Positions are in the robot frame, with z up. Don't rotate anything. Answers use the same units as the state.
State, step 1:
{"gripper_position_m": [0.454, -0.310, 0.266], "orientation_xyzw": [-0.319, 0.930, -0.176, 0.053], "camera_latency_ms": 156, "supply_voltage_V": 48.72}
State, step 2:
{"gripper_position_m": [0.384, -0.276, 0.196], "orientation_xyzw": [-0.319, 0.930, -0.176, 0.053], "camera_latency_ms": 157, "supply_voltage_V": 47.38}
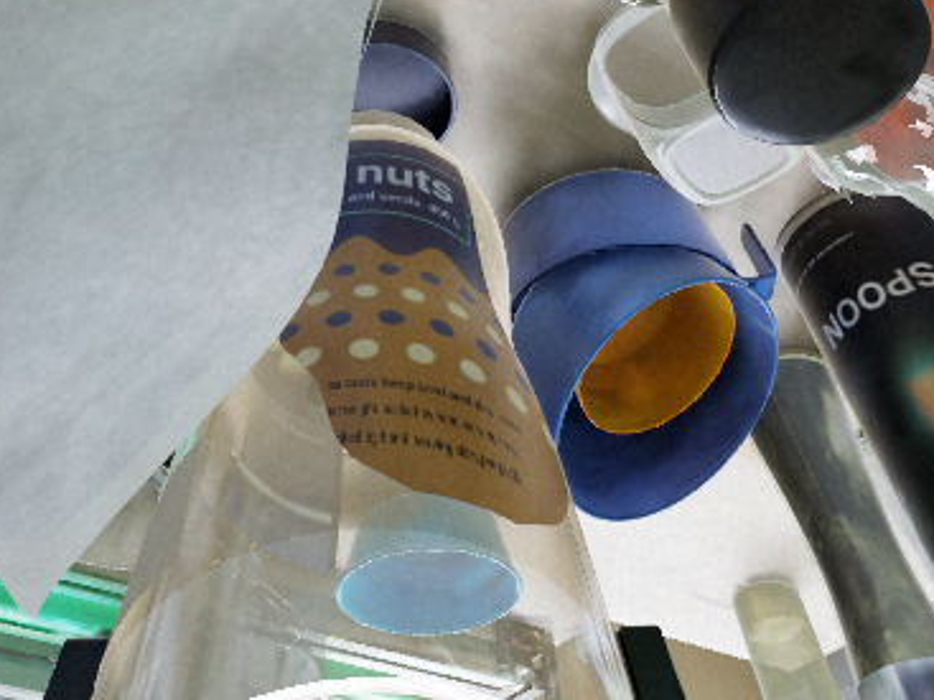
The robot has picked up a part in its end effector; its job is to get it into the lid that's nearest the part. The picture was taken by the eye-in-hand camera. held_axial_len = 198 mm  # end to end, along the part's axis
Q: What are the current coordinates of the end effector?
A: [0.384, -0.276, 0.196]
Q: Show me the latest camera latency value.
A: 157 ms
